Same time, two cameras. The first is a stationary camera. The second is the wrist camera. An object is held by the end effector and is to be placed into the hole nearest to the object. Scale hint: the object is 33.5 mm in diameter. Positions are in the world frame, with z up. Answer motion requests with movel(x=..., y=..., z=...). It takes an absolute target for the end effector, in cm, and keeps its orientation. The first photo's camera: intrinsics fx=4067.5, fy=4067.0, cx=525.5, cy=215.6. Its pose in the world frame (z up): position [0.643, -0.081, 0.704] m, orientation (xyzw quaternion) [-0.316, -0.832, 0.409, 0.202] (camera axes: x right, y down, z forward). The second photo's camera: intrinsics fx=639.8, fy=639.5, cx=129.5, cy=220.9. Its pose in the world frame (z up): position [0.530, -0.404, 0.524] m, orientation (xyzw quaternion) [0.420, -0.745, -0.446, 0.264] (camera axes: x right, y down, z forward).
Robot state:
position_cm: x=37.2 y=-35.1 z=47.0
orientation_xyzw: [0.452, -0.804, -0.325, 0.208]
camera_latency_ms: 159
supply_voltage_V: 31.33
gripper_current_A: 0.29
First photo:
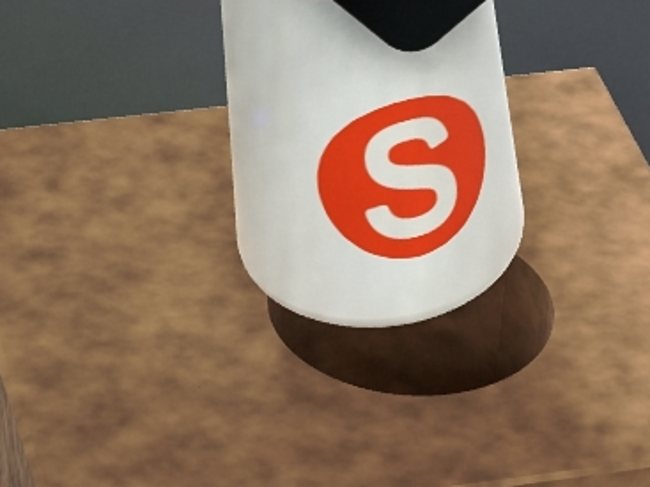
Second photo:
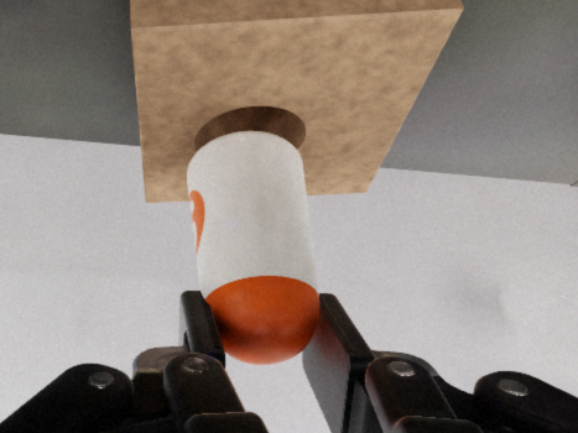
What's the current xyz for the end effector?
x=37.2 y=-35.1 z=47.0

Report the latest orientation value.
[0.452, -0.804, -0.325, 0.208]

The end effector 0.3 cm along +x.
movel(x=37.5, y=-35.1, z=47.0)

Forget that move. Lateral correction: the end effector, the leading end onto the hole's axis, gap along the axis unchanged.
movel(x=36.6, y=-35.2, z=47.0)
